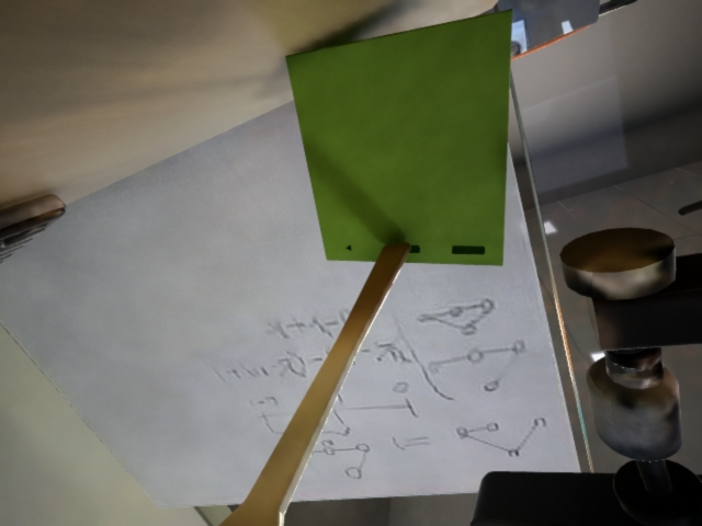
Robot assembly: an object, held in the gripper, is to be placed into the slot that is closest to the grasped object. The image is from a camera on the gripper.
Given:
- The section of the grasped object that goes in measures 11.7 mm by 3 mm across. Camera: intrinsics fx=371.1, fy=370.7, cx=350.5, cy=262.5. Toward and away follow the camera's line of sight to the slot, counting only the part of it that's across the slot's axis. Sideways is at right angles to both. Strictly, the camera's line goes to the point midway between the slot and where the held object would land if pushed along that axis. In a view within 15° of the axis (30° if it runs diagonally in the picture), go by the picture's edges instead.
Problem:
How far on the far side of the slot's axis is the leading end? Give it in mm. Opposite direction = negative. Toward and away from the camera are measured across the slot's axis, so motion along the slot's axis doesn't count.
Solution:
-0.5

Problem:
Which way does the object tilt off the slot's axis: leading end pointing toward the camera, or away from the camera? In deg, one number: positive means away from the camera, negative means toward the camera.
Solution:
-1

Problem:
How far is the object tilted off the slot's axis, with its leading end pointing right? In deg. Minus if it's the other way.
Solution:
-1

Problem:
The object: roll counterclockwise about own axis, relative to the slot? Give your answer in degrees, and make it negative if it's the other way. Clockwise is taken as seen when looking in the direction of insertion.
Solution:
10

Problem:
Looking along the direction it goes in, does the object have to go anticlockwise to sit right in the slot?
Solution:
No

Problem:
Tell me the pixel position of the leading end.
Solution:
[398, 245]

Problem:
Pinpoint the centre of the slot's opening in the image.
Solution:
[404, 249]

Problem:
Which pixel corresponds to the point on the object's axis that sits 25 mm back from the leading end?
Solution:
[381, 278]

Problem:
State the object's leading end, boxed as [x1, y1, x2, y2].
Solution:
[384, 240, 411, 250]

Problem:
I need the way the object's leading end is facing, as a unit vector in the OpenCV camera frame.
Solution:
[0.33, -0.49, 0.80]

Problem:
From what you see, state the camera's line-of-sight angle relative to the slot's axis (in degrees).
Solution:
29

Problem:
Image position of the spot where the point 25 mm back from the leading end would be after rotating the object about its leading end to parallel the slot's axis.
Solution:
[380, 276]

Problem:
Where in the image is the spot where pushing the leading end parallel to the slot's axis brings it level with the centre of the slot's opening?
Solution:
[398, 244]
